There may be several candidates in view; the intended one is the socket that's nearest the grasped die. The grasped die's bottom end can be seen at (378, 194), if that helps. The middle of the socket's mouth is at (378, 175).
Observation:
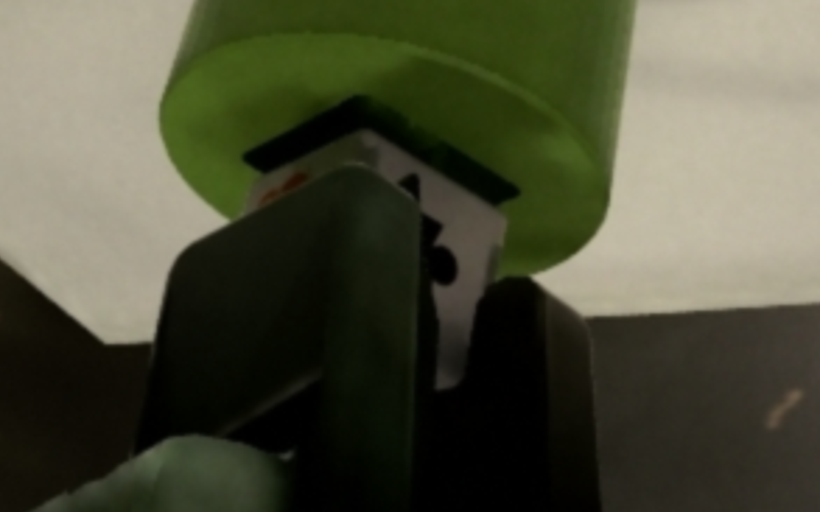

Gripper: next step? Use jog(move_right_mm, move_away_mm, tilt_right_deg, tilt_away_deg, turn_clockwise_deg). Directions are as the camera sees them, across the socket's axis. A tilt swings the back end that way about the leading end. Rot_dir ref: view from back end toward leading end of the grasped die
jog(-0.4, 0.1, 1, -1, 0)
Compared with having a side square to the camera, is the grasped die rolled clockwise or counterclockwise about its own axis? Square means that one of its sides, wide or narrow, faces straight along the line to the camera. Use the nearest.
clockwise
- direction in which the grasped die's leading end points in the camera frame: [0.21, -0.79, 0.58]
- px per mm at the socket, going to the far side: 6.1
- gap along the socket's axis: 1.8 mm
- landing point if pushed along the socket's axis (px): (383, 175)
